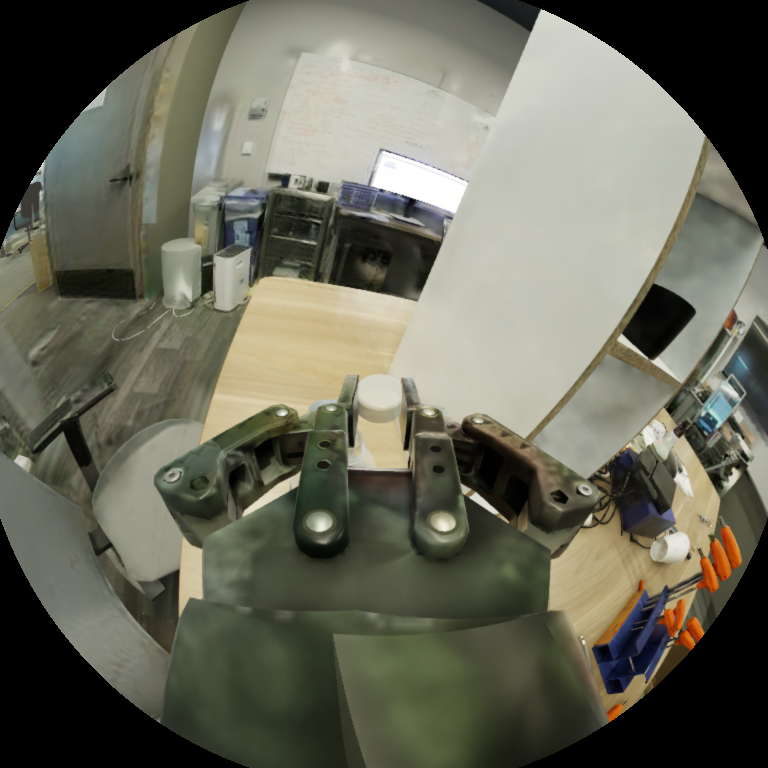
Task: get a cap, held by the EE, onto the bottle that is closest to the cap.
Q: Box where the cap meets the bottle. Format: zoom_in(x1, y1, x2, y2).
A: zoom_in(310, 360, 440, 490)
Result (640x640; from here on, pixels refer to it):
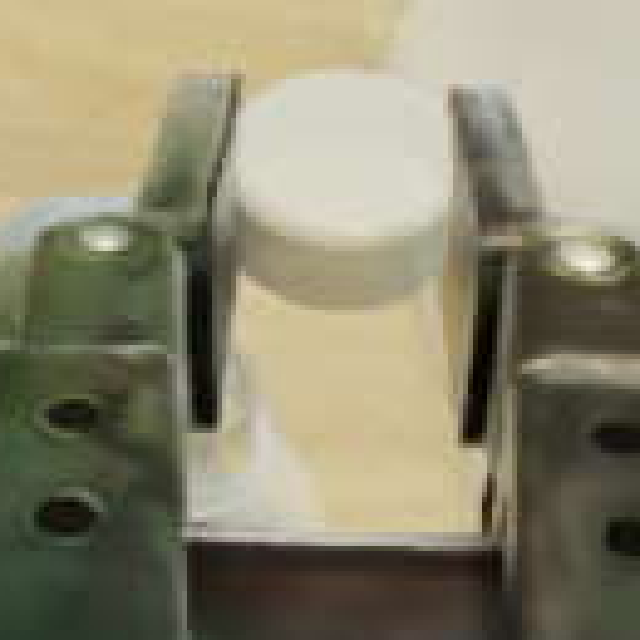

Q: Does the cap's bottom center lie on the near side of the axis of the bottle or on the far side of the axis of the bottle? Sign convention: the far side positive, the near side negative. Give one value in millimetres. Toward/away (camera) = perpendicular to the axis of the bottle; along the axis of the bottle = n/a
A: -0.9

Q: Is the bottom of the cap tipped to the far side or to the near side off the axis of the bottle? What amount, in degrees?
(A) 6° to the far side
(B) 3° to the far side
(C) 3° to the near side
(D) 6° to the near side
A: A

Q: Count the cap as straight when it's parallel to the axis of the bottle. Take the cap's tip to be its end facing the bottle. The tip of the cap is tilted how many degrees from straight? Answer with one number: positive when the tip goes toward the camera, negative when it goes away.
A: -6°

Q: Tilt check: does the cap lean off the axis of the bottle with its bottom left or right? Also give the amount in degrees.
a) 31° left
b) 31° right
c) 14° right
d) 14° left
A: c

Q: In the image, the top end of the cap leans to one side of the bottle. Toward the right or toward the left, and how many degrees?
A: Toward the left, 14°
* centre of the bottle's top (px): x=187, y=371
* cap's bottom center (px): x=341, y=219
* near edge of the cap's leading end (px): x=311, y=309
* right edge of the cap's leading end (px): x=455, y=245
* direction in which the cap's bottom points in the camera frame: [-0.05, 0.71, 0.70]
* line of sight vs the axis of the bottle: 38°
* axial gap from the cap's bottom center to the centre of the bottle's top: 35.6 mm
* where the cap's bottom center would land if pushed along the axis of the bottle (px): x=259, y=406
